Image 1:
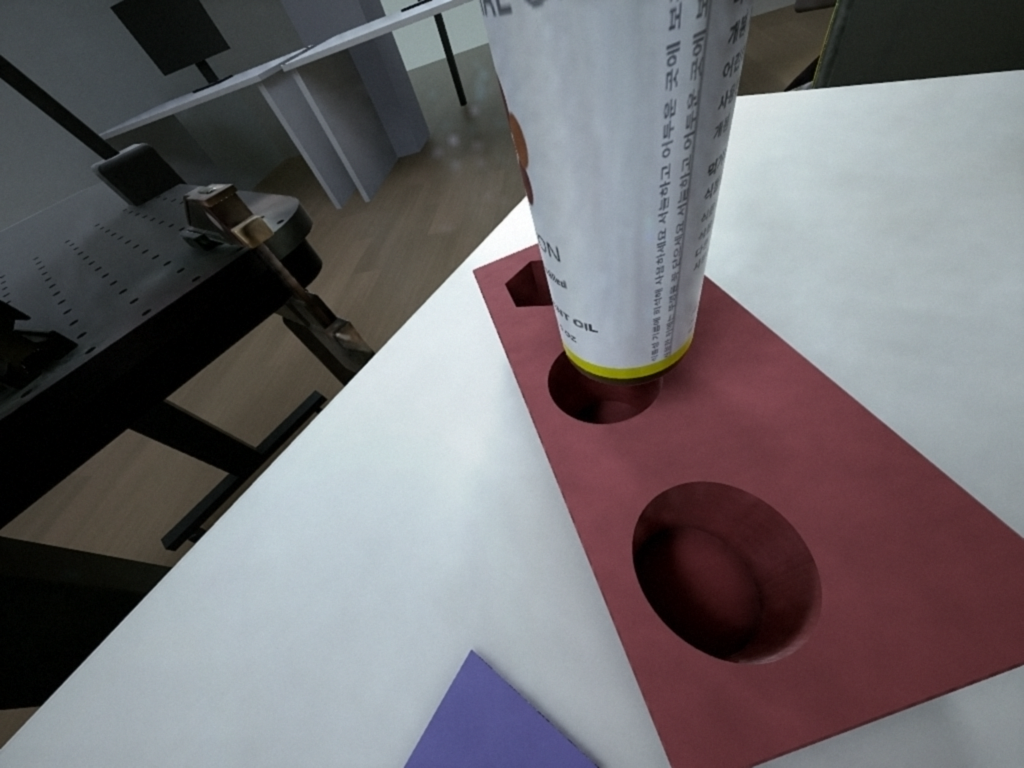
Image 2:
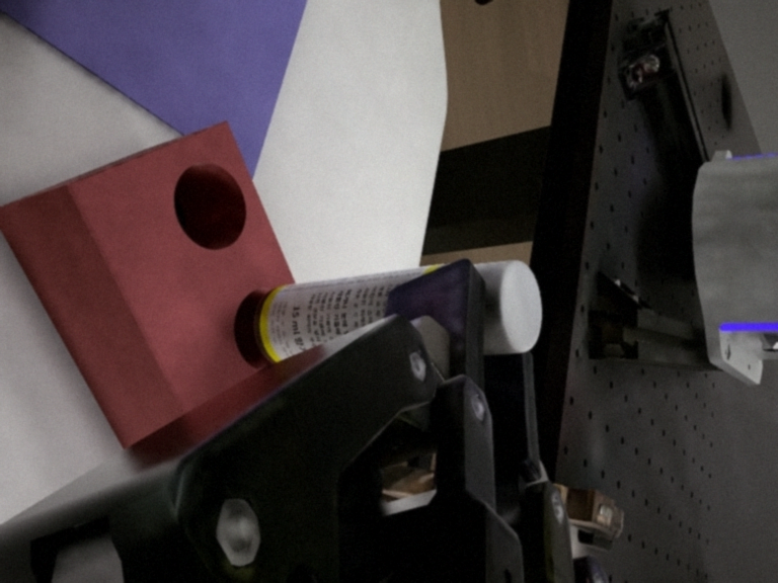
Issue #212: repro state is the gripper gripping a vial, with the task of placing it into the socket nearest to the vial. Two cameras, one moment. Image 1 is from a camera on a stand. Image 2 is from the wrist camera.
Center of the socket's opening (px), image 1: (602, 375)
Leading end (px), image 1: (624, 341)
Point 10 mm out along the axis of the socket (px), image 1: (600, 347)
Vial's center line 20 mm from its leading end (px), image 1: (622, 255)
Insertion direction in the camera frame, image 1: [0.25, 0.59, 0.77]
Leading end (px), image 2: (282, 326)
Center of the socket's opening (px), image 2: (266, 329)
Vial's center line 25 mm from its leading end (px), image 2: (346, 321)
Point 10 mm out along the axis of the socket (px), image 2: (289, 327)
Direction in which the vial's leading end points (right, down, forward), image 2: [-0.79, 0.08, 0.60]
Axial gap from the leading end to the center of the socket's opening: 12 mm
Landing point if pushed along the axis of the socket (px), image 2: (254, 328)
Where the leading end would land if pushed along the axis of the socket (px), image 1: (624, 377)
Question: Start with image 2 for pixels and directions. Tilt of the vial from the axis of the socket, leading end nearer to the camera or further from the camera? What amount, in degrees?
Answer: 0 degrees
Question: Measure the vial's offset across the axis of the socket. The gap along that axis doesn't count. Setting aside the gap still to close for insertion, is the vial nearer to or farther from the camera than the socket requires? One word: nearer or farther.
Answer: nearer
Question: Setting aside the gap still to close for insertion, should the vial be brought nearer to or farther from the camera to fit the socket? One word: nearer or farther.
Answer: farther
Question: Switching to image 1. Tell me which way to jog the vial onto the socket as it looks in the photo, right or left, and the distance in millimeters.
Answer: Left, 5 millimeters
